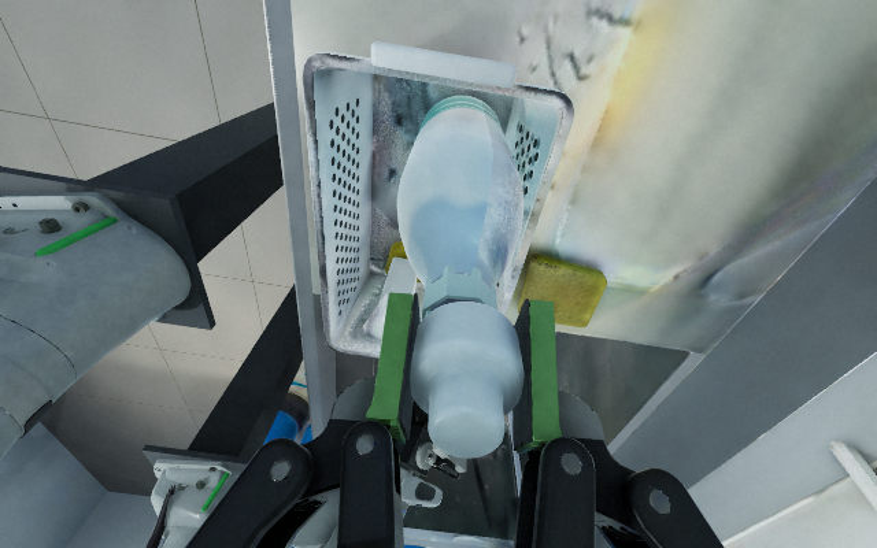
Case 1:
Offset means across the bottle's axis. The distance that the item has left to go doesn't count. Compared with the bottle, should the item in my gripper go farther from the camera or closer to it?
It should go farther from the camera.
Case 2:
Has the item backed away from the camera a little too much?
No
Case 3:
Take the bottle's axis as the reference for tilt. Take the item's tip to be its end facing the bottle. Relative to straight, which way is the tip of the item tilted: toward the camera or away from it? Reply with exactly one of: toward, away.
away
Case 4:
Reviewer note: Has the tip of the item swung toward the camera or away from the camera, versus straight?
The tip has swung 8° away from the camera.
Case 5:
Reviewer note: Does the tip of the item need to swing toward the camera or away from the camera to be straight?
The tip needs to swing 8° toward the camera.
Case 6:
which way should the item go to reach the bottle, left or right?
left
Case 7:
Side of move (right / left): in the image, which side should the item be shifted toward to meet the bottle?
Left
